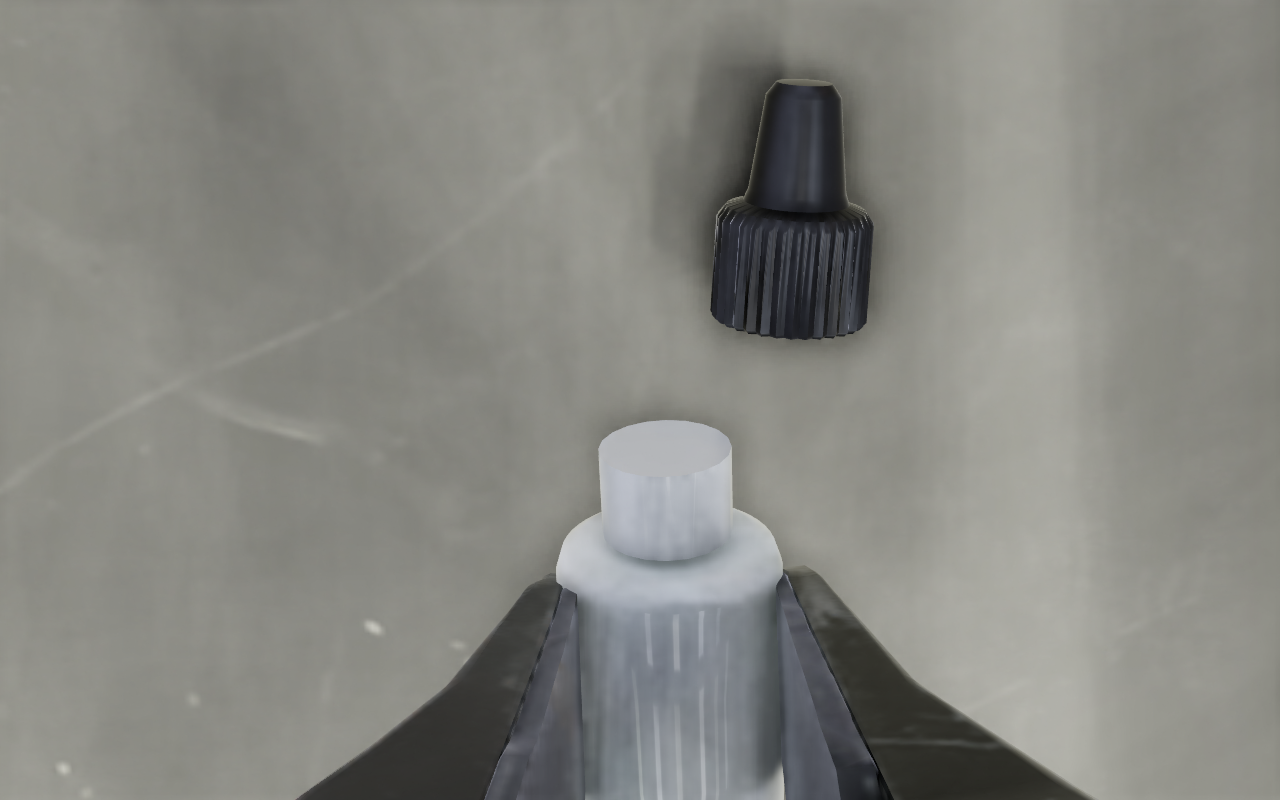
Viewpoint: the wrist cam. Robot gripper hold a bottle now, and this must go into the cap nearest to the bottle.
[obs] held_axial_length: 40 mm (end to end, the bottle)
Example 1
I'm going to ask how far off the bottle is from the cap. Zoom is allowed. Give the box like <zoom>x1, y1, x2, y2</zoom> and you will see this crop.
<zoom>370, 100, 1070, 800</zoom>
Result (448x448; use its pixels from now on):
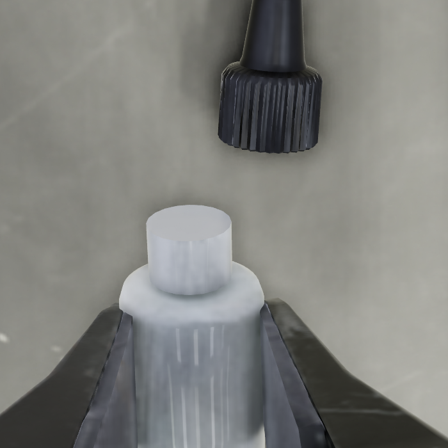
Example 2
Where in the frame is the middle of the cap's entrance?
(267, 140)
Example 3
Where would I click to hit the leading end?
(188, 222)
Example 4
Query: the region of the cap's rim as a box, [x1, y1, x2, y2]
[227, 129, 308, 152]
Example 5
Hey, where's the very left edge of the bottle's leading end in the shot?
(146, 222)
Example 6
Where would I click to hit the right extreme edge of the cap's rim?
(308, 142)
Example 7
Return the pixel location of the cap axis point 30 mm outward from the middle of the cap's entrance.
(254, 312)
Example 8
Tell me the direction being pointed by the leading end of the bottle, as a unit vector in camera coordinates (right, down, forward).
[-0.04, -0.92, -0.40]
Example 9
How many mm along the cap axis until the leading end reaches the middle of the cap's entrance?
6.1 mm
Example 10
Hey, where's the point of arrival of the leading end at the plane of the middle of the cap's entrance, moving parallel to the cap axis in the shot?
(190, 180)
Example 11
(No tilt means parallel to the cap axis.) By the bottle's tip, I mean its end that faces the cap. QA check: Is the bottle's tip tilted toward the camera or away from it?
The tip is tilted 5° toward the camera.
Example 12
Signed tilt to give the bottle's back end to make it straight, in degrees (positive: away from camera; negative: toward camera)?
-5°
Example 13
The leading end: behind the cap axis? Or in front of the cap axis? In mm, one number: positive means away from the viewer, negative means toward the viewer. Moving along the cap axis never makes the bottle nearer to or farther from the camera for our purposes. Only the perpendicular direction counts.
-22.6
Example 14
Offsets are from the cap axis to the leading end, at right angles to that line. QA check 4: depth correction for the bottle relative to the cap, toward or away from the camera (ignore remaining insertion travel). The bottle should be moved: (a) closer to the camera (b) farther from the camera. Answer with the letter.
b
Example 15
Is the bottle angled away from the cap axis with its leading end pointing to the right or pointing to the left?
Left
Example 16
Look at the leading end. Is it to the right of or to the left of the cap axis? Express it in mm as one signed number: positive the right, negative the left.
-10.9
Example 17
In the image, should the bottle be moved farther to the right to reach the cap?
Yes
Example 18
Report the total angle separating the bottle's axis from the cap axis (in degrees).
6°
